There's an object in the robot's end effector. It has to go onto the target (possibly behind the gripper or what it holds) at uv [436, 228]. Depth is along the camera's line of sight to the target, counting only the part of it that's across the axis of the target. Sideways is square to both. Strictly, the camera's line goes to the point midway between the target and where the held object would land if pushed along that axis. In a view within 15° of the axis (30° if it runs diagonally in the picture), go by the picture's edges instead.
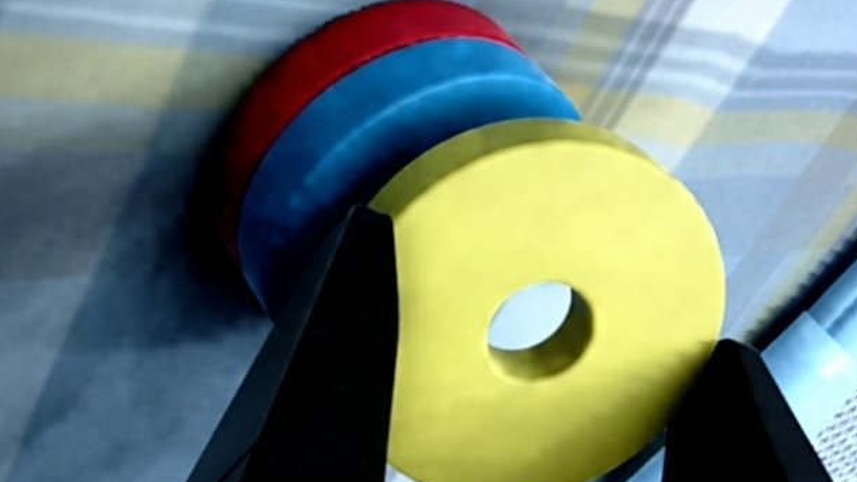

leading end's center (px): (519, 300)
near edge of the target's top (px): (356, 129)
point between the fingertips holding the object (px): (528, 298)
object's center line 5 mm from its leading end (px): (533, 321)
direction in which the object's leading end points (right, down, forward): [-0.31, -0.41, 0.86]
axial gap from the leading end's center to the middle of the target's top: 14.8 mm
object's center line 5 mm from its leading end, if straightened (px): (543, 331)
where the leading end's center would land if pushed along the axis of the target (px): (453, 218)
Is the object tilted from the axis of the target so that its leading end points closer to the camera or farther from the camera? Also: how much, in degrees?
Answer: 26° farther
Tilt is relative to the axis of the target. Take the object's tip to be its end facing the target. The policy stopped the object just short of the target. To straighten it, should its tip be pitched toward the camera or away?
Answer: Its tip should be pitched toward the camera.
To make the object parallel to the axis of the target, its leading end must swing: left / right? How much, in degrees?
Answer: 3° left
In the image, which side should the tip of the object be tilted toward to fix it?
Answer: Left
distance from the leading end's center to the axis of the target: 2.5 mm
